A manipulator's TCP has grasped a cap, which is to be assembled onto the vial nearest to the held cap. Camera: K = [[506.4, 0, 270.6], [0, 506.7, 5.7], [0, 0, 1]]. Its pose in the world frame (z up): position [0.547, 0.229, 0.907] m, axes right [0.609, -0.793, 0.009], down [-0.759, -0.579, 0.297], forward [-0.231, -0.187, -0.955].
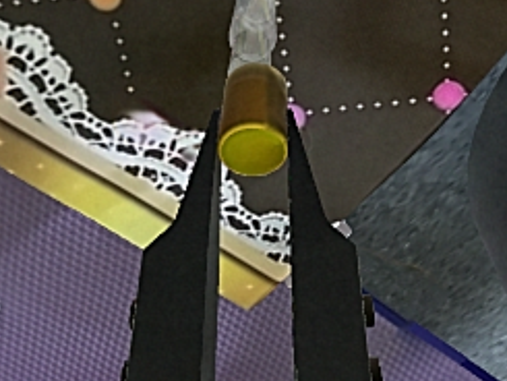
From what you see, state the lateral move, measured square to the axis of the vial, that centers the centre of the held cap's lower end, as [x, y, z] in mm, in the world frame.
[-1.5, 1.4, 0.0]
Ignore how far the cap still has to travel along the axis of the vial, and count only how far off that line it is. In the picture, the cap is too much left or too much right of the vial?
Too much right
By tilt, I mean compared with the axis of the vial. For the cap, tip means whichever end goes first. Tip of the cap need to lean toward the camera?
No
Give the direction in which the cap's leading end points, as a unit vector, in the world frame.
[0.17, 0.12, -0.98]
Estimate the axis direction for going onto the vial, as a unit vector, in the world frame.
[0.00, 0.00, -1.00]
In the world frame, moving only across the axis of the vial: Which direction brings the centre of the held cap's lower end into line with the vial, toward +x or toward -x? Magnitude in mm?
-x, 1 mm
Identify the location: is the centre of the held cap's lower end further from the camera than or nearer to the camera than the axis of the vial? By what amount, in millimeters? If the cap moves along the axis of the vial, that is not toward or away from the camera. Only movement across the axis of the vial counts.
0 mm
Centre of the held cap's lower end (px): (256, 88)
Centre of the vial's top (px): (249, 73)
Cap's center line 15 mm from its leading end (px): (254, 126)
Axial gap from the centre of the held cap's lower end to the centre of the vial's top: 10 mm
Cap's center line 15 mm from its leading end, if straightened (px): (254, 116)
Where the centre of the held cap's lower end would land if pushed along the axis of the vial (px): (256, 72)
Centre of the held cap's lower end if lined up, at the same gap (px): (248, 89)
